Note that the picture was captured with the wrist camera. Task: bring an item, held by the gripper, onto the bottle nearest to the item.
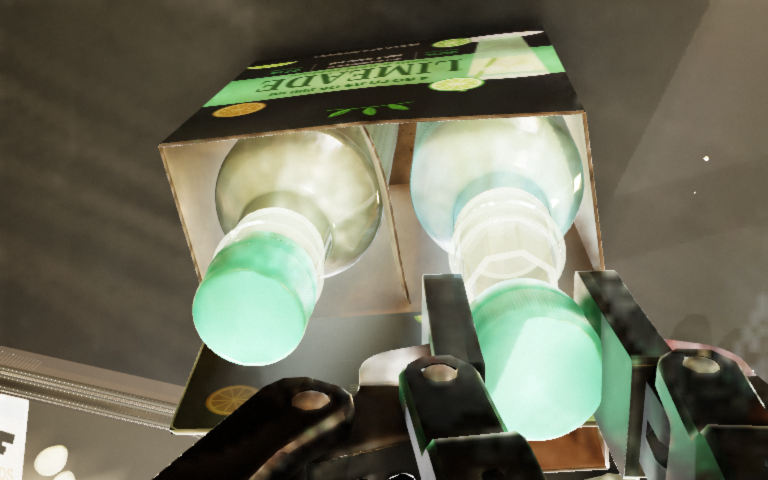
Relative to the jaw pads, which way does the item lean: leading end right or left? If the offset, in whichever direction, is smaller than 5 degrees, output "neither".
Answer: neither
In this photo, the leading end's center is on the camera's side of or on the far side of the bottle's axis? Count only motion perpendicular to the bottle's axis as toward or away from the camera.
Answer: far side
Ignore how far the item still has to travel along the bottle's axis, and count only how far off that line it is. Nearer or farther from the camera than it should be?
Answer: farther
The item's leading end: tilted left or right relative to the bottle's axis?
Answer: left
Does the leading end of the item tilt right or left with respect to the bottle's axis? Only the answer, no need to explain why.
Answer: left
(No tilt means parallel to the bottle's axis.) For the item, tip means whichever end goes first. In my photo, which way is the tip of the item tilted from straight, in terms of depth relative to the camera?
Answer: Away from the camera
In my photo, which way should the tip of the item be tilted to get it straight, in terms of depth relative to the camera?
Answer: Toward the camera
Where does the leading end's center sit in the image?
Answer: (520, 338)
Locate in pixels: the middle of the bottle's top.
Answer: (512, 293)
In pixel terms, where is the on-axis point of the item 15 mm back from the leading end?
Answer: (534, 367)
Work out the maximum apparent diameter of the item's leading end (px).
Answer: 128 px
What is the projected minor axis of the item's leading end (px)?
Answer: 118 px
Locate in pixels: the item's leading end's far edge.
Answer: (530, 396)
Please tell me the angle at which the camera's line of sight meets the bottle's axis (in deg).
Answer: 27 degrees
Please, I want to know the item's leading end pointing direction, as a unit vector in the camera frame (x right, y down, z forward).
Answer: [-0.01, -0.23, 0.97]
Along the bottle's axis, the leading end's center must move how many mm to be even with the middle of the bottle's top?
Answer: 16.1 mm
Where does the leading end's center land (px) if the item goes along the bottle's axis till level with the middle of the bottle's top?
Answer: (515, 301)
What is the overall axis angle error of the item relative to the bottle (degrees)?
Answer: 10 degrees
